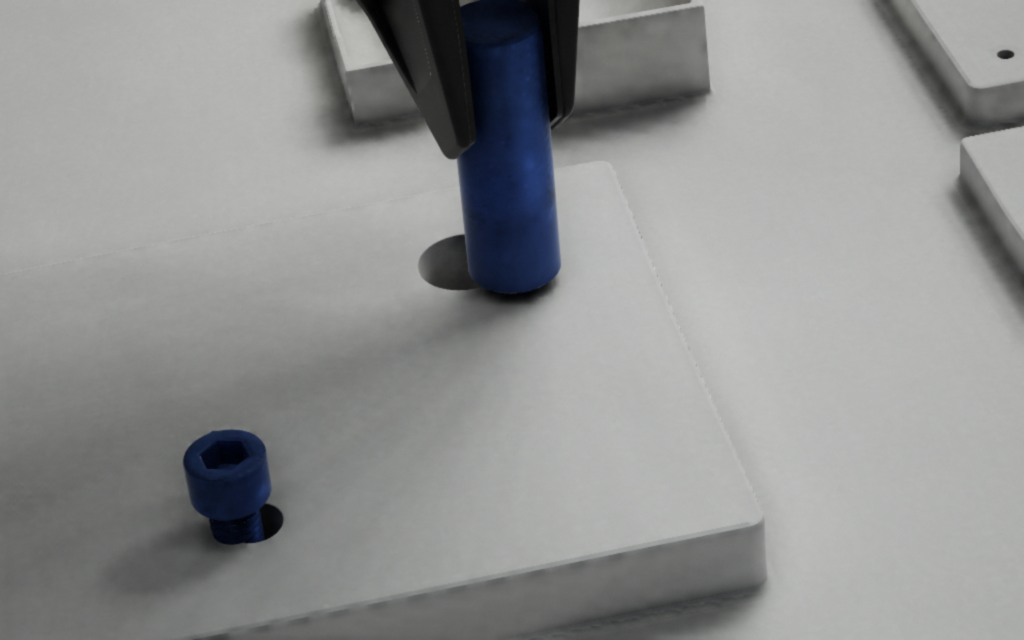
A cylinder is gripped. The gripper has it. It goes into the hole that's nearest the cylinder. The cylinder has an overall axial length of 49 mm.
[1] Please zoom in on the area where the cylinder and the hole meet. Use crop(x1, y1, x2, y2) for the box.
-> crop(320, 0, 780, 460)
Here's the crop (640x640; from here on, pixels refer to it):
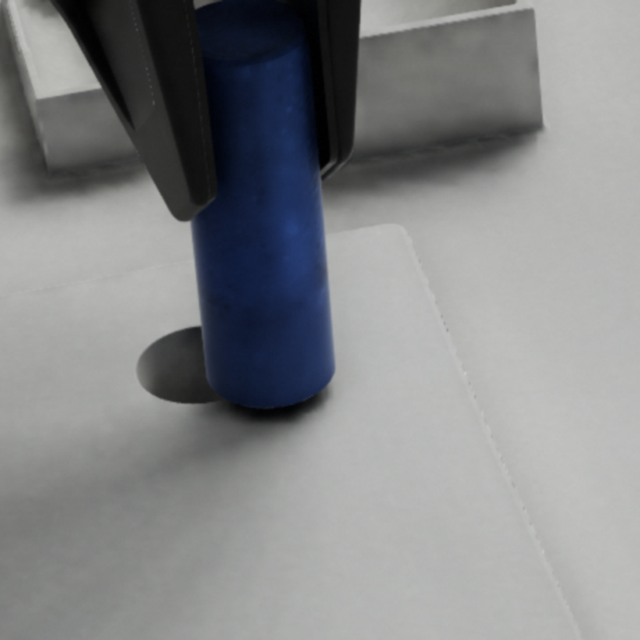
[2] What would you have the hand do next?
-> Shift the cylinder 8 mm left and 7 mm away from the camera. Then guide it straight in.
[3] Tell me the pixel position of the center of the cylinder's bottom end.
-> [271, 373]
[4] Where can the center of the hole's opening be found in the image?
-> [201, 363]
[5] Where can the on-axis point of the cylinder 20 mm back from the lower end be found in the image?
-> [258, 238]
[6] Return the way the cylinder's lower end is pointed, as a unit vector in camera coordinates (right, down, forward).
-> [0.08, 0.80, 0.60]
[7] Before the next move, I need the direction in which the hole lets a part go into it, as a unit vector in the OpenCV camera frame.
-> [0.10, 0.80, 0.59]
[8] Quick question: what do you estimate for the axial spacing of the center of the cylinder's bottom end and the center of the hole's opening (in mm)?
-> 2 mm
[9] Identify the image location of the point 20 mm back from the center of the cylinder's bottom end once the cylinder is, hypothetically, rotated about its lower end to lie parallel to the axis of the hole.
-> [254, 237]
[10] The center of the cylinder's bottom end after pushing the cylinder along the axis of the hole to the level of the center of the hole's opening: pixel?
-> [272, 385]
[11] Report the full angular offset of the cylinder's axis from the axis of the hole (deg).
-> 1°
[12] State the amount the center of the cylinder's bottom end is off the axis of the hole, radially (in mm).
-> 11 mm
